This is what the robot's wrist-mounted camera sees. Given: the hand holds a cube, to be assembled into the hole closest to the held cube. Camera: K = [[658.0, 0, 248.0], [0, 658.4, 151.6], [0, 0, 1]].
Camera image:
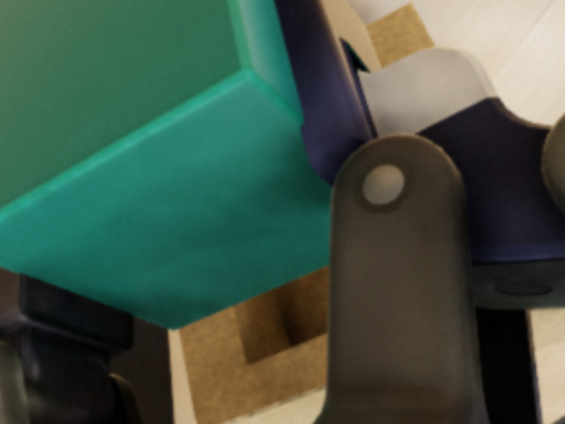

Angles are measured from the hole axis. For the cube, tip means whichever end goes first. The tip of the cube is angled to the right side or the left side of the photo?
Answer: It is angled to the right side.

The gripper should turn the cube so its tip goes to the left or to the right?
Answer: So the tip goes to the left.

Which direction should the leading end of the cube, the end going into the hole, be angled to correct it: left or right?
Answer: left

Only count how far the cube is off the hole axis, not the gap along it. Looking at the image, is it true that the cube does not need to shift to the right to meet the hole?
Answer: Yes

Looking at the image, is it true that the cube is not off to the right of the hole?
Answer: No

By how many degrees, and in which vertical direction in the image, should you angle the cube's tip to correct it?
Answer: 3° up

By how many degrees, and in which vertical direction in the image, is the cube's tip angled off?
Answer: 3° down

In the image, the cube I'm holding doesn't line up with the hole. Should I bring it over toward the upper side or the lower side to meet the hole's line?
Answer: upper

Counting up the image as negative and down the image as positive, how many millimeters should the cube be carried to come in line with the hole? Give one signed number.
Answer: -0.9 mm

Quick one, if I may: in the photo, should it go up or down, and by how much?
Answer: Up, 0.9 mm

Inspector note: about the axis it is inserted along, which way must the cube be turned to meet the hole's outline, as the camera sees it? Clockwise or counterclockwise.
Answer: counterclockwise
